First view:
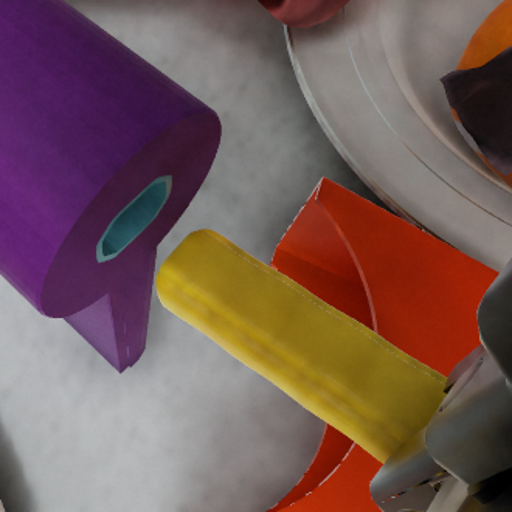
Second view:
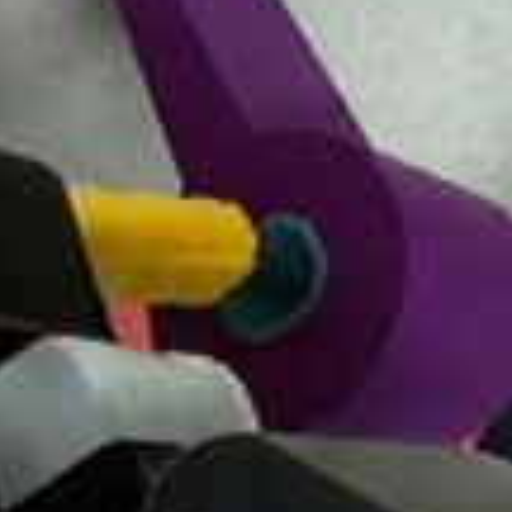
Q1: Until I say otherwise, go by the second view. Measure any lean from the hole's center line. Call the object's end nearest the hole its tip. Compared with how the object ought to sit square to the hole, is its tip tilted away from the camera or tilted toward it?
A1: Away from the camera

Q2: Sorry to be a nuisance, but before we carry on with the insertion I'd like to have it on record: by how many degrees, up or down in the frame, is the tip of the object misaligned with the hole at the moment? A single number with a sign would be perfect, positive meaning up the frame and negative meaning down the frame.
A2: +9°

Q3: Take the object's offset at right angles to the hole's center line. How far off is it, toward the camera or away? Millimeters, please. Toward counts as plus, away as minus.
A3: -1.8 mm

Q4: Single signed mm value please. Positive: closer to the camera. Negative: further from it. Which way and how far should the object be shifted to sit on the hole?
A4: 1.8

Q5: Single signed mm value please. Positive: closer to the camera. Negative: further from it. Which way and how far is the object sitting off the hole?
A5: -1.8

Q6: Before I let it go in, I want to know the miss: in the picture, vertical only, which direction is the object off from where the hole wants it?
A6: Up

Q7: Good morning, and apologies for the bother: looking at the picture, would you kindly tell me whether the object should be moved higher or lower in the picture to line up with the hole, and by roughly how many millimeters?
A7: Lower, by 1.4 mm

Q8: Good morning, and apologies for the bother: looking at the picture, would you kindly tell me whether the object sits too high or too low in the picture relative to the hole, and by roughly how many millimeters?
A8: Too high, by 1.4 mm
